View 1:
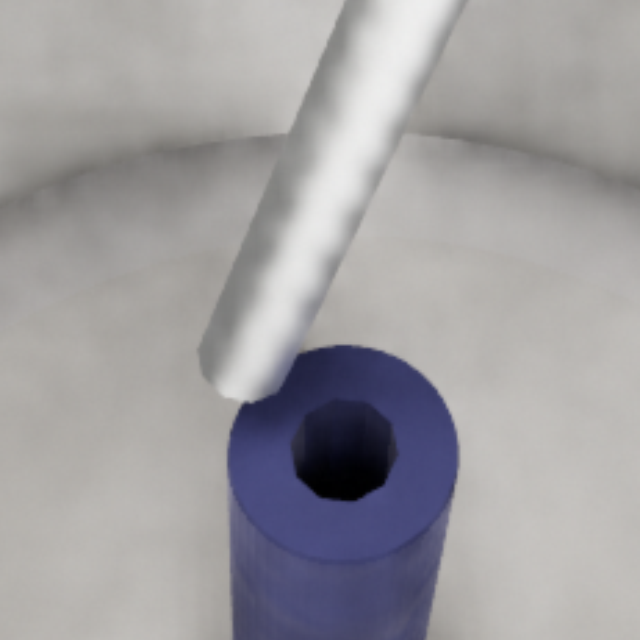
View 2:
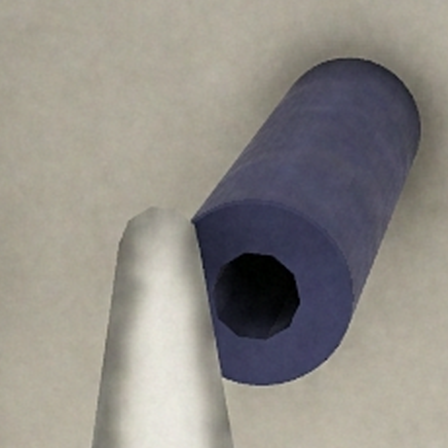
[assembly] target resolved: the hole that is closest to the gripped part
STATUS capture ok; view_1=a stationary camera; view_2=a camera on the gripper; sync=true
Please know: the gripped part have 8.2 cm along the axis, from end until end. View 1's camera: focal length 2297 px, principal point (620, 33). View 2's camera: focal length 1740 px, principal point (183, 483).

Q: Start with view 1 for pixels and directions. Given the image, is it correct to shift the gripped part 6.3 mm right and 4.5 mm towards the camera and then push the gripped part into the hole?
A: Not yet. Tilt the gripped part's tail end 13.7 degrees left and 8.7 degrees towards the camera, pivoting on its leading end. Then make that move, and guide it straight in.
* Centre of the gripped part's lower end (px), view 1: (243, 360)
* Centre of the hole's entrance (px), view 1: (344, 449)
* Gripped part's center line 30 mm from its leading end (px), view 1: (383, 51)
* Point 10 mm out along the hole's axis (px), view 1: (349, 383)
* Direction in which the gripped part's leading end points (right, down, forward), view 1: [-0.35, 0.63, 0.69]
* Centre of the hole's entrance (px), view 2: (255, 296)
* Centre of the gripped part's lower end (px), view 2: (159, 247)
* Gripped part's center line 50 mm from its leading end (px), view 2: (163, 416)
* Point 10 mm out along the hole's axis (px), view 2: (229, 343)
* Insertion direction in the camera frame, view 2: [0.22, -0.41, 0.88]
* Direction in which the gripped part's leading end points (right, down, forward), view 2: [-0.02, -0.28, 0.96]
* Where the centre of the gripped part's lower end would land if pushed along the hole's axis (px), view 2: (168, 235)
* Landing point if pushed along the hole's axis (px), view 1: (244, 380)
